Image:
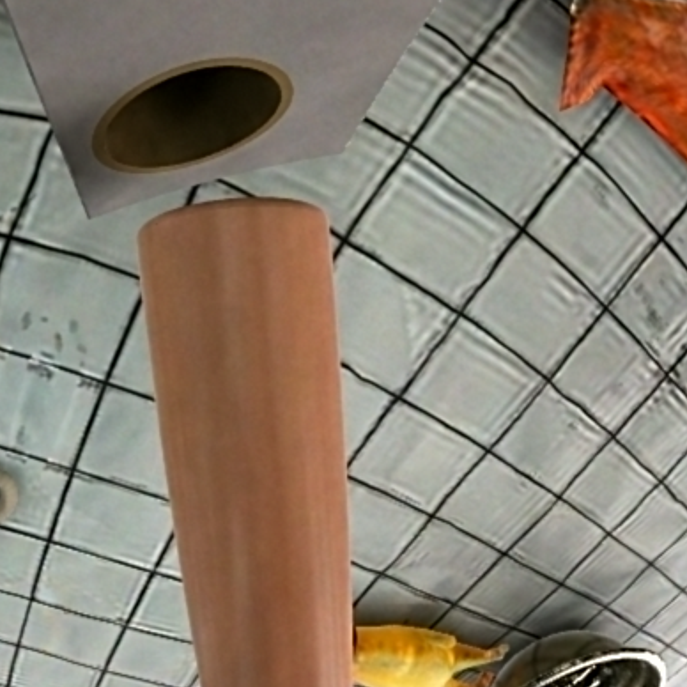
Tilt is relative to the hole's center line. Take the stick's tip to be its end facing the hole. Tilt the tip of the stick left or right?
Left
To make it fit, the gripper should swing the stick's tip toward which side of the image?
Left
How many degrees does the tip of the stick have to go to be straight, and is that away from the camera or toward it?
7.5°, away from the camera
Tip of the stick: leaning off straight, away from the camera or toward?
Toward
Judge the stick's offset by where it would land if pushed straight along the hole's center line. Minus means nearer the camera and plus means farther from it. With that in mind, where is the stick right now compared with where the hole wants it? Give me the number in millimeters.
-3.8 mm
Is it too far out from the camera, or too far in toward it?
Too far in toward the camera, 3.8 mm.
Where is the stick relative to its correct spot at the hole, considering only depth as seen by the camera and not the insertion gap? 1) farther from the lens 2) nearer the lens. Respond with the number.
2
